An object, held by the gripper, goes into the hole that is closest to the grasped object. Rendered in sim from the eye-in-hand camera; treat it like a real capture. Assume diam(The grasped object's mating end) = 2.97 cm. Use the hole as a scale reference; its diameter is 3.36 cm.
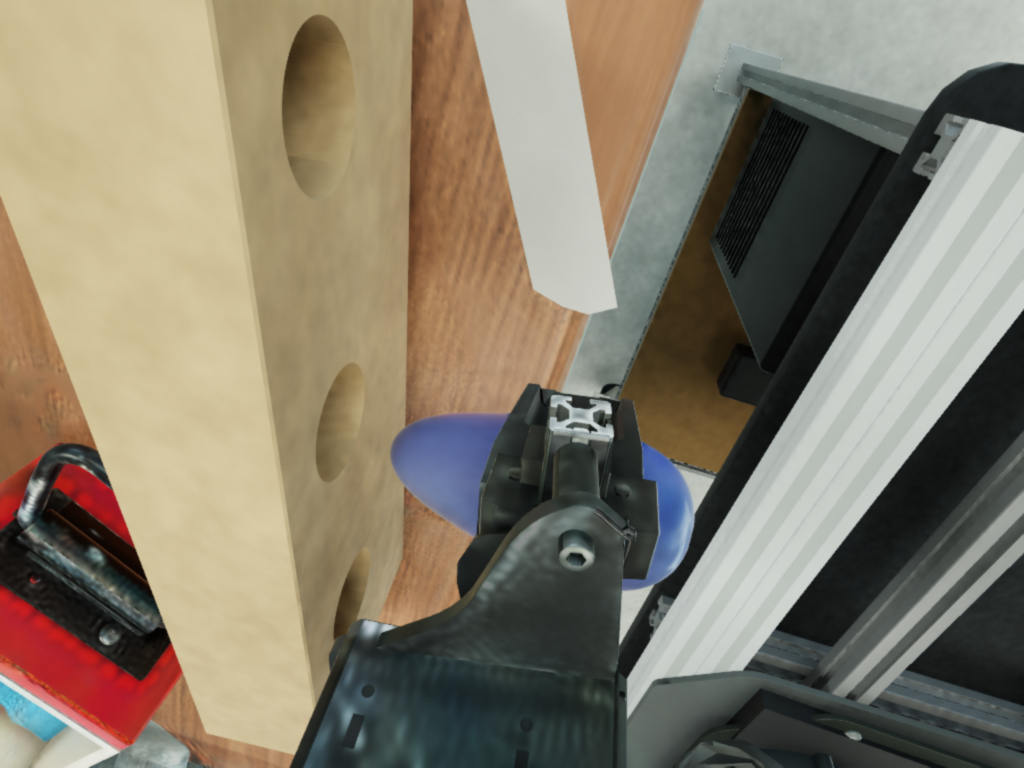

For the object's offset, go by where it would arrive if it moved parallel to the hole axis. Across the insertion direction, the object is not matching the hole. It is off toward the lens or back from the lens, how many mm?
Back from the lens, 3 mm.

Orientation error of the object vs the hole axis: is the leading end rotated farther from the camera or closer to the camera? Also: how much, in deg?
farther, 14°

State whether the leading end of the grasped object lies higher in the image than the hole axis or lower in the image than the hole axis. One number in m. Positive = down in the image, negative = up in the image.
+0.003

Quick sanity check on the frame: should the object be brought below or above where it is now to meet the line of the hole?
Above
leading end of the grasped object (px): (394, 444)
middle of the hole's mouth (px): (342, 422)
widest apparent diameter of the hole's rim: 123 px
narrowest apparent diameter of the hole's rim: 41 px
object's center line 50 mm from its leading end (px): (566, 497)
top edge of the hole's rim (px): (356, 362)
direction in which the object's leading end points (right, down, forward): [-0.92, -0.23, 0.31]
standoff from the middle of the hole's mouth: 0.015 m
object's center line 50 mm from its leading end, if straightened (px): (573, 481)
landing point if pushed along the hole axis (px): (342, 434)
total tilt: 14°
